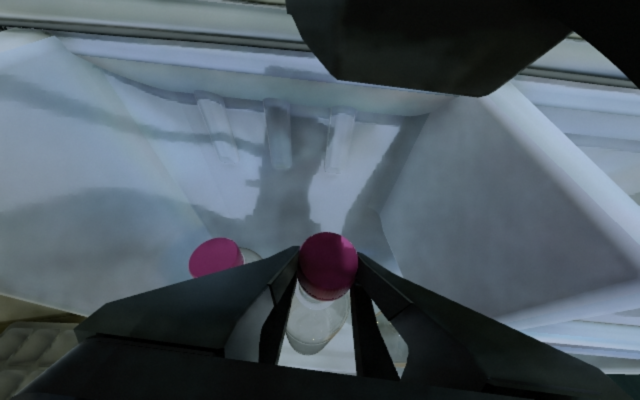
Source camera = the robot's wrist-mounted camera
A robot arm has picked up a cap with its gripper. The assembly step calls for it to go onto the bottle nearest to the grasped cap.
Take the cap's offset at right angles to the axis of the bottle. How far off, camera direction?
4.6 mm too close to the camera.
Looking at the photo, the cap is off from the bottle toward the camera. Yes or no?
Yes
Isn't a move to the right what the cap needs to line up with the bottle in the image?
No
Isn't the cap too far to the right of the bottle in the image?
Yes
